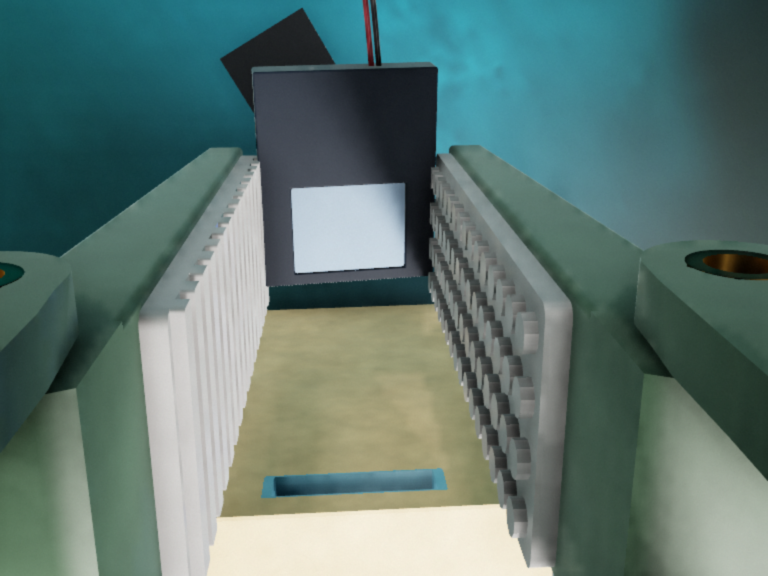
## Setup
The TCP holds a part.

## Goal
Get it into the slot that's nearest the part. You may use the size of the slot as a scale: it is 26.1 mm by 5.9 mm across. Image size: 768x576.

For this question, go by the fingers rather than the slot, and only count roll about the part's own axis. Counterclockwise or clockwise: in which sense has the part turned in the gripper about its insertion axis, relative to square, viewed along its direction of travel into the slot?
Counterclockwise
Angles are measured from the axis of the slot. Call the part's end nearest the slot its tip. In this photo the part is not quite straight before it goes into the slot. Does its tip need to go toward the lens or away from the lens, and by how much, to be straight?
Toward the lens, 7°
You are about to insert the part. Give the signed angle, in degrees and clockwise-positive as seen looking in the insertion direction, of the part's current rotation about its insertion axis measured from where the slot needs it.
-6°
